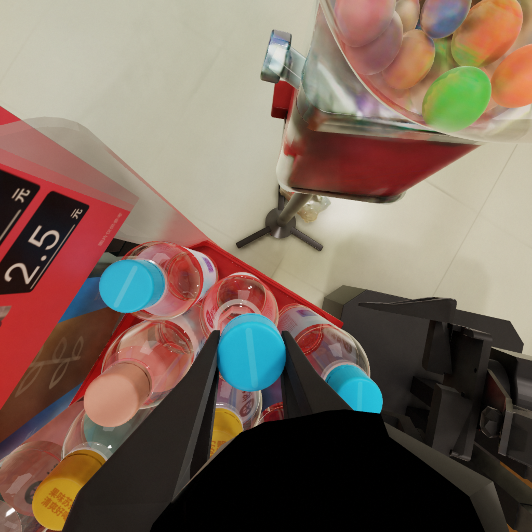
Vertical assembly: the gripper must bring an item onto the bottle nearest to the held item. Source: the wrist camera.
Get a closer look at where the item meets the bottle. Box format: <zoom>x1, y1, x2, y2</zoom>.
<zoom>200, 280, 320, 400</zoom>
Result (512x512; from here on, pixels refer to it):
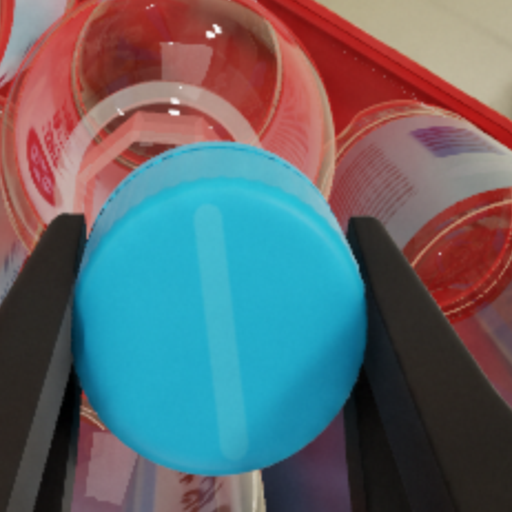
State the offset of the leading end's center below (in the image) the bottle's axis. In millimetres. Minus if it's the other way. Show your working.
Leading end at [215, 272], bottle at [159, 218]
Gap along the axis ≈ 22.2 mm
Pushed straight on, it lands at [212, 225]
Its miss has a component of 7.7 px down in the image
Scale that way ≈ 7.63 px/mm
Offset = 7.7 / 7.63 = 1.0 mm
Answer: +1.0
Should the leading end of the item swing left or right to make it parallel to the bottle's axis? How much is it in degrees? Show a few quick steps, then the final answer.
Leading end at [215, 272]
20 mm back along its center line: [221, 330]
If it were straight, that would be at [219, 330]
The difference has a component of 1.7 px right
At about 10.48 px/mm, that's 1.7 / 10.48 = 0.2 mm
Its tail end leans asin(0.2 / 20) = 1° that way, so its leading end points left
Answer: Right, 1°
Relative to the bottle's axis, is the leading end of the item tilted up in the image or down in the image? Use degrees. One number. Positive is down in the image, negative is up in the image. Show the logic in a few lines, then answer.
Leading end at [215, 272]
20 mm back along its center line: [221, 330]
If it were straight, that would be at [219, 330]
The difference has a component of 0.3 px up in the image
At about 10.47 px/mm, that's 0.3 / 10.47 = 0.0 mm
Its tail end leans asin(0.0 / 20) = 0° that way
Answer: 0
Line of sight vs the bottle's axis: 13°
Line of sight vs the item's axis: 16°
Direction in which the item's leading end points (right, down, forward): [-0.08, 0.01, 1.00]
